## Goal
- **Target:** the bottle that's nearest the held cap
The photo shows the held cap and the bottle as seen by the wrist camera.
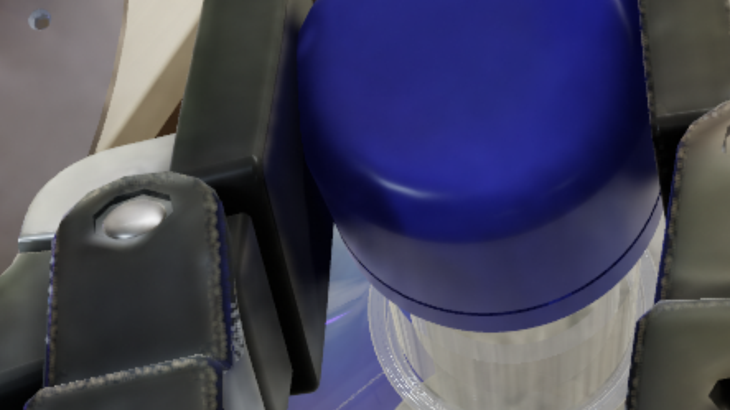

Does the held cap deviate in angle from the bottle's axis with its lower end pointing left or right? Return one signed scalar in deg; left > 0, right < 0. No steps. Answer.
-4.4

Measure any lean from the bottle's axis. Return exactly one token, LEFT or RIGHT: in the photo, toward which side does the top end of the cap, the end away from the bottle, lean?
LEFT

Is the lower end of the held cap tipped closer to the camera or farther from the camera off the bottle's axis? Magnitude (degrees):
6.0° closer

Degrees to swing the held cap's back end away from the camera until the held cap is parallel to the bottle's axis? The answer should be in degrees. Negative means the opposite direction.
-6.0

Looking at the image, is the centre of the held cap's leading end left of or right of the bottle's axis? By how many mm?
0.3 mm left
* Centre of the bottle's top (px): x=508, y=235
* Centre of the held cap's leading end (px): x=499, y=178
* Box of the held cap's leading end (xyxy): [335, 33, 668, 334]
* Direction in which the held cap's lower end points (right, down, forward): [0.18, 0.47, 0.86]
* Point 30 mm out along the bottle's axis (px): x=495, y=111

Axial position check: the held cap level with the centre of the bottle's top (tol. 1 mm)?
No
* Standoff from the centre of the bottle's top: 14.4 mm
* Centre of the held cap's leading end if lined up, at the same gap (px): x=503, y=180
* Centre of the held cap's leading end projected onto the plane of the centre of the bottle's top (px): x=505, y=233
